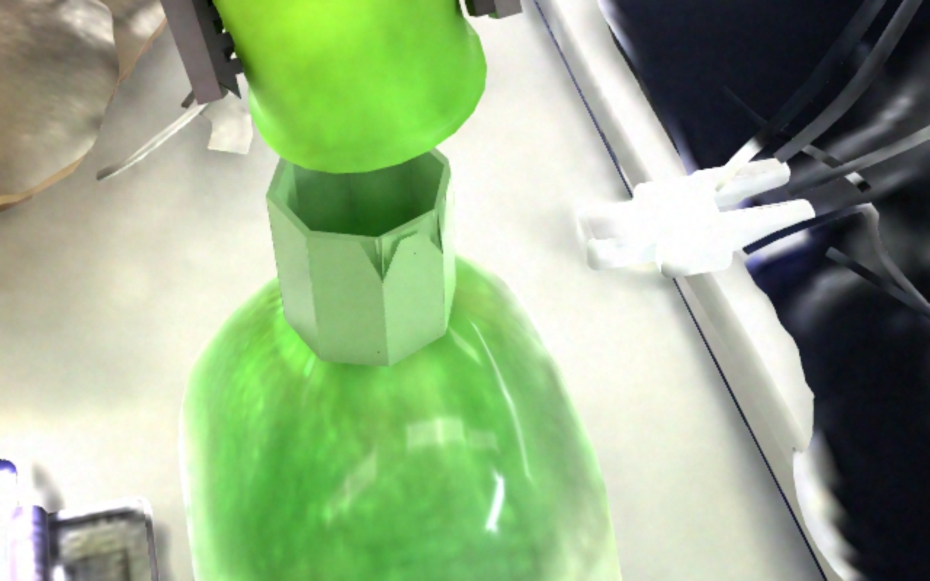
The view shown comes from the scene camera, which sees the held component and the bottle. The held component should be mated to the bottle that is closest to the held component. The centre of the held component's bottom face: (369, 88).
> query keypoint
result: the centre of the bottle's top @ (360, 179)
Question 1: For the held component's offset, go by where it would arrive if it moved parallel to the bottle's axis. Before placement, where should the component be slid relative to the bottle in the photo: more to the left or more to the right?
It should be slid more to the left.
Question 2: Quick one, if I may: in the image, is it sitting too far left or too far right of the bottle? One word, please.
right
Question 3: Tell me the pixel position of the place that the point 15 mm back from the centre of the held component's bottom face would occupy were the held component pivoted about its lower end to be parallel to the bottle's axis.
(362, 6)
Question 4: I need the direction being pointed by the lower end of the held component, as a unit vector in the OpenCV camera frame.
[0.15, 0.62, 0.77]
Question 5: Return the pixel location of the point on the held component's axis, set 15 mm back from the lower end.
(348, 13)
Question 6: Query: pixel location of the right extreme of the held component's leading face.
(488, 66)
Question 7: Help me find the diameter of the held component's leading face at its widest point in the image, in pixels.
239 px
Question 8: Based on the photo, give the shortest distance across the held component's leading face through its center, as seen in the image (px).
159 px
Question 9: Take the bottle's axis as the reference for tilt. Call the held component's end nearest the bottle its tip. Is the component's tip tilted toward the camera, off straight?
No.
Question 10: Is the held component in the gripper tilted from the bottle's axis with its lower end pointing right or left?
right
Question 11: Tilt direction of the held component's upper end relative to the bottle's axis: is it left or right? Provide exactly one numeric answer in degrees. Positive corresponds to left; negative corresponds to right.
8
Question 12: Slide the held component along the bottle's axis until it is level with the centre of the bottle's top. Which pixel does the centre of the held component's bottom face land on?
(376, 173)
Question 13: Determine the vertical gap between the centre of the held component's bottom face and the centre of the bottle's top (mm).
17 mm
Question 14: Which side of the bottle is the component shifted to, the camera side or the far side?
The far side, 1 mm.
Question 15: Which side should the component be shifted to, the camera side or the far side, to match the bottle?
The camera side, 1 mm.
